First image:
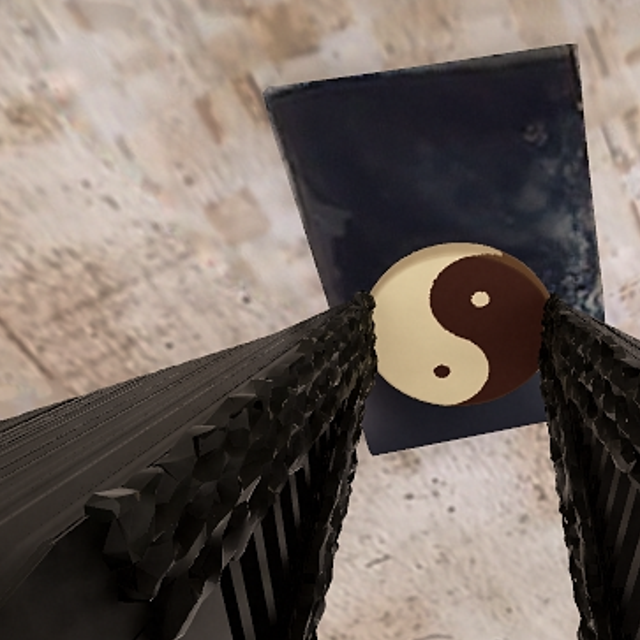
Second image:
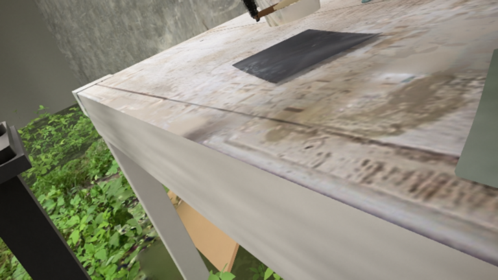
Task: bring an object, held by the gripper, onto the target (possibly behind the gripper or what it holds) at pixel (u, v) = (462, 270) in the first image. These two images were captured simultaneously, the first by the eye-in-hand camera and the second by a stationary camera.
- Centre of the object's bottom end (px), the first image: [460, 325]
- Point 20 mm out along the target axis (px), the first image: [461, 300]
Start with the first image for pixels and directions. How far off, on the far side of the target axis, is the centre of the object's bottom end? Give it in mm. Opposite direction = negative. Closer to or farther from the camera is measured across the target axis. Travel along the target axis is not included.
-1
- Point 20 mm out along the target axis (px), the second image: [287, 27]
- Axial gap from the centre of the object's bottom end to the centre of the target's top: 34 mm
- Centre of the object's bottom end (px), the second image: [281, 8]
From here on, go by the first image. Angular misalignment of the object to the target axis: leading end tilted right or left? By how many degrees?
Left, 1.0 degrees
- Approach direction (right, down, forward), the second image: [0.35, 0.86, 0.37]
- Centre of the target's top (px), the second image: [295, 52]
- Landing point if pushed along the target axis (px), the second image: [295, 52]
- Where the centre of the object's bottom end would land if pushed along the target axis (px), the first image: [462, 268]
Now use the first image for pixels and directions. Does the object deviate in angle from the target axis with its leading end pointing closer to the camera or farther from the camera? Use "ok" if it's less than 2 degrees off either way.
Closer
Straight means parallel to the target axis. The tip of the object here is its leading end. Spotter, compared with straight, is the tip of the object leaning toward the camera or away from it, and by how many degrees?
Toward the camera, 6.9°
